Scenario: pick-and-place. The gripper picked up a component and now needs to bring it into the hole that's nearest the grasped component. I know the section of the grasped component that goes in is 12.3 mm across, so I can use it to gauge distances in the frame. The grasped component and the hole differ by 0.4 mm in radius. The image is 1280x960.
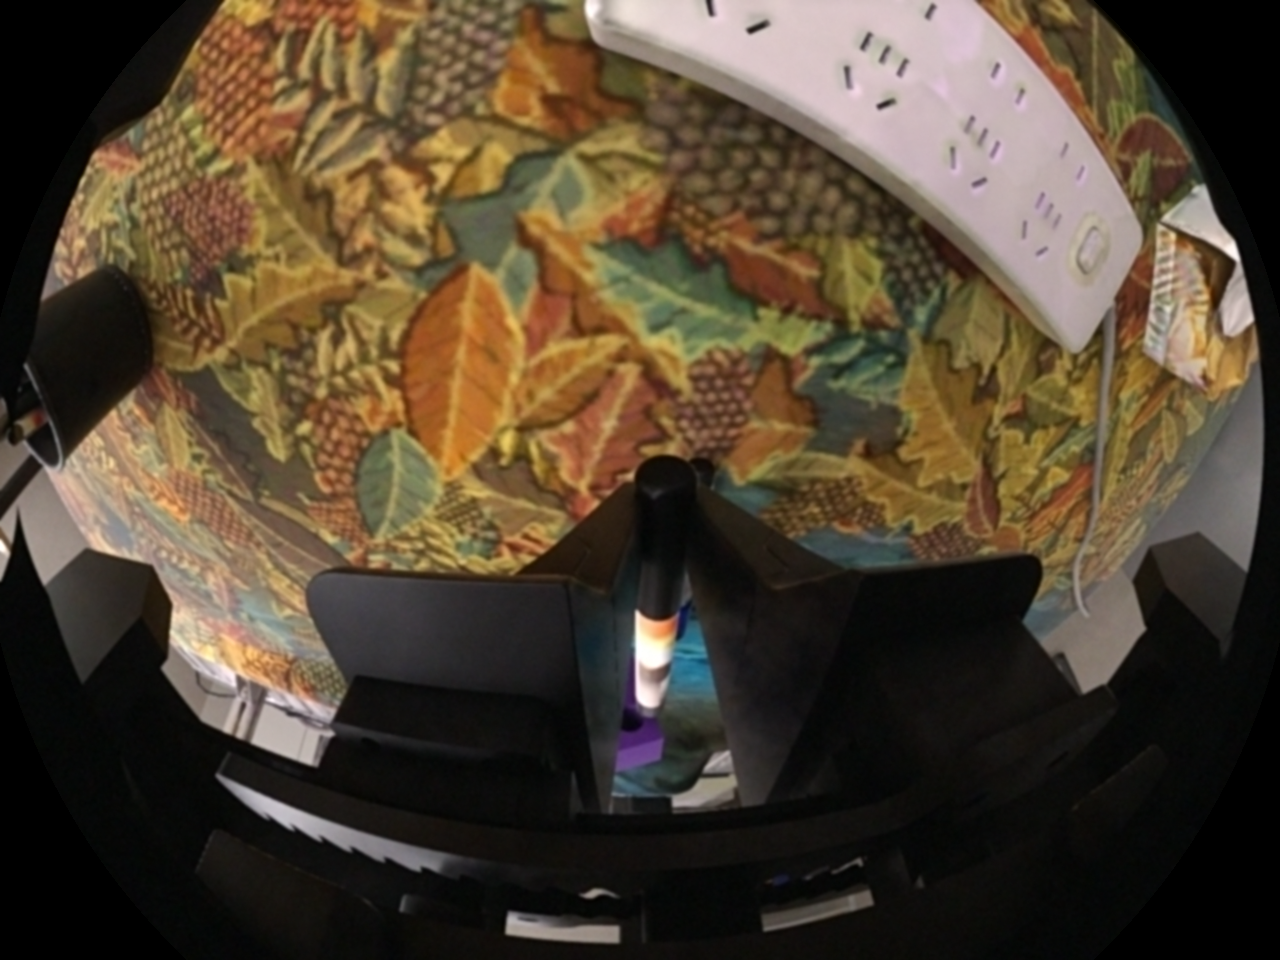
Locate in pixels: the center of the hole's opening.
(629, 717)

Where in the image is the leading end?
(650, 706)

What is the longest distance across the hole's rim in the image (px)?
30

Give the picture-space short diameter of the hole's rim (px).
27

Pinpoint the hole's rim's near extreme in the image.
(629, 731)

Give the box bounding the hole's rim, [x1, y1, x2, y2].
[614, 704, 644, 731]

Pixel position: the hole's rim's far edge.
(629, 704)

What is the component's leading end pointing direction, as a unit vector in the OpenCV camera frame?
[-0.01, 0.75, 0.66]

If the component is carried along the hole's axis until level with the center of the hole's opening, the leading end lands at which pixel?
(650, 707)

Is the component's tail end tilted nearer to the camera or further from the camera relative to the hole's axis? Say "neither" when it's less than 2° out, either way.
neither

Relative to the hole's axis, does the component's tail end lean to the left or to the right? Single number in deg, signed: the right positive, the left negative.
+0.4

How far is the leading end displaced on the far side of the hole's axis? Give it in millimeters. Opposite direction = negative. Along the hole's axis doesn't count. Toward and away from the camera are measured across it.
+4.9
